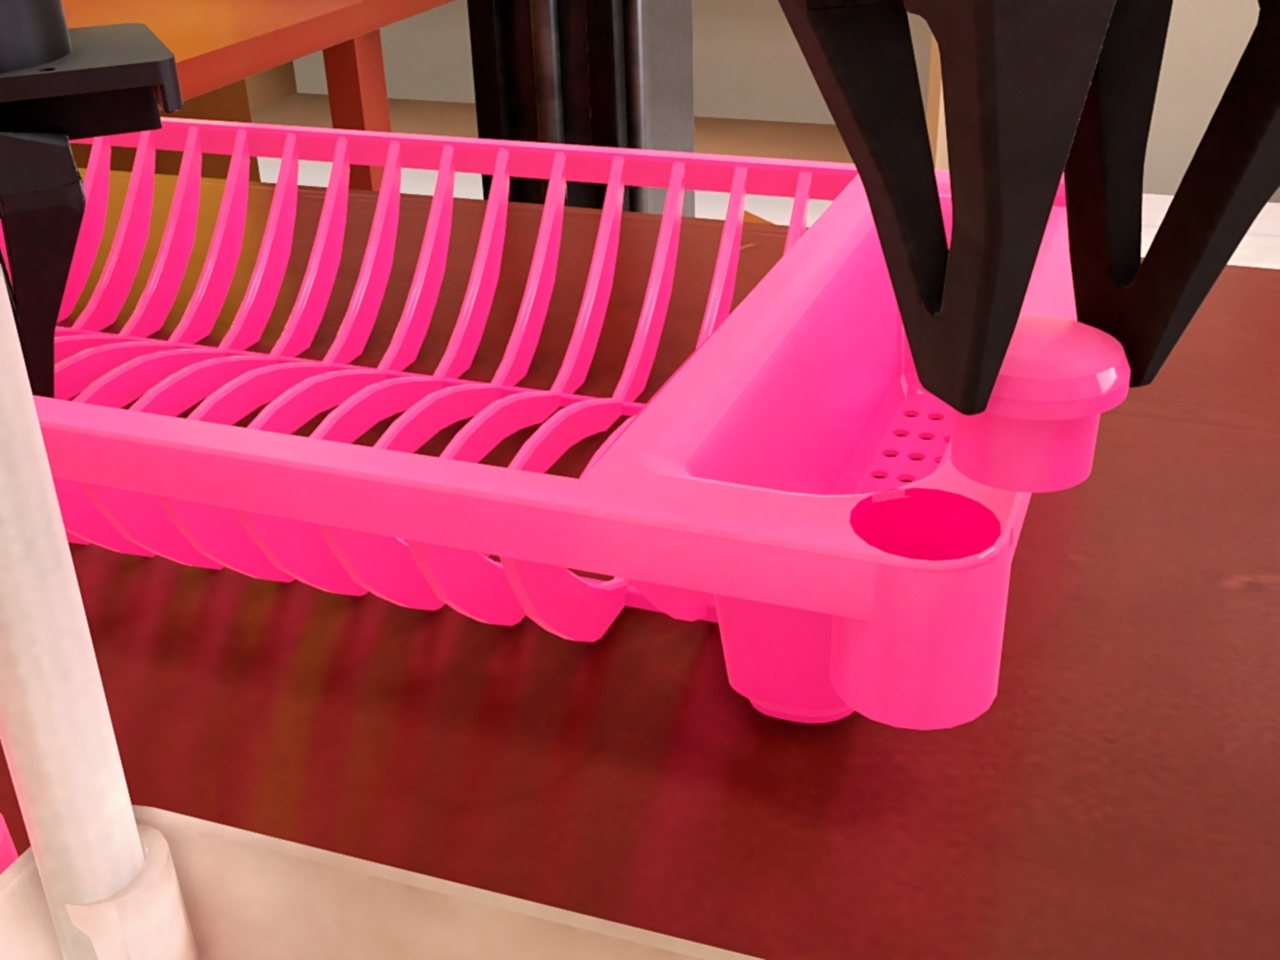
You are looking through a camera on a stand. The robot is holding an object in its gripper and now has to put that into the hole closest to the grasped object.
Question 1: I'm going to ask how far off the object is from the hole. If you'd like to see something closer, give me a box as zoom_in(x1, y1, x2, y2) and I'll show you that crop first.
zoom_in(710, 120, 1280, 690)
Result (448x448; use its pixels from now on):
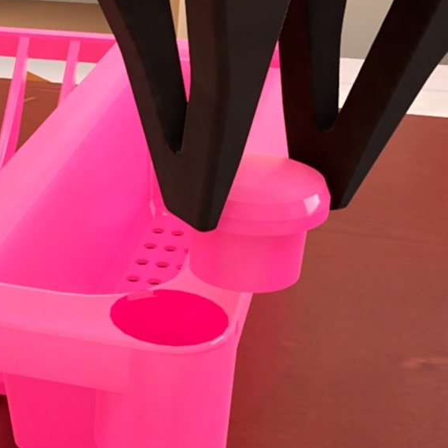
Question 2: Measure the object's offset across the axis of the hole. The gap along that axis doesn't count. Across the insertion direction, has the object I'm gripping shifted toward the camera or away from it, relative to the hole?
It has shifted away from the camera.
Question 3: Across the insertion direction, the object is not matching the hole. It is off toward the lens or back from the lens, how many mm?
Back from the lens, 7.3 mm.
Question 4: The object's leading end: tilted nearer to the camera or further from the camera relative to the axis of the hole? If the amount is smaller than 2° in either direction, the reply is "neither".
neither
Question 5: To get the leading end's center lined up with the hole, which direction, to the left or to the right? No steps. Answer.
left
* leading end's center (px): (243, 268)
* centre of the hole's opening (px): (168, 317)
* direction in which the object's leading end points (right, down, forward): [0.02, 0.89, 0.45]
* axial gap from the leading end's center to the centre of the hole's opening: 9.0 mm
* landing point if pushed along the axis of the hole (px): (239, 306)
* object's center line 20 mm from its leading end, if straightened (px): (253, 177)
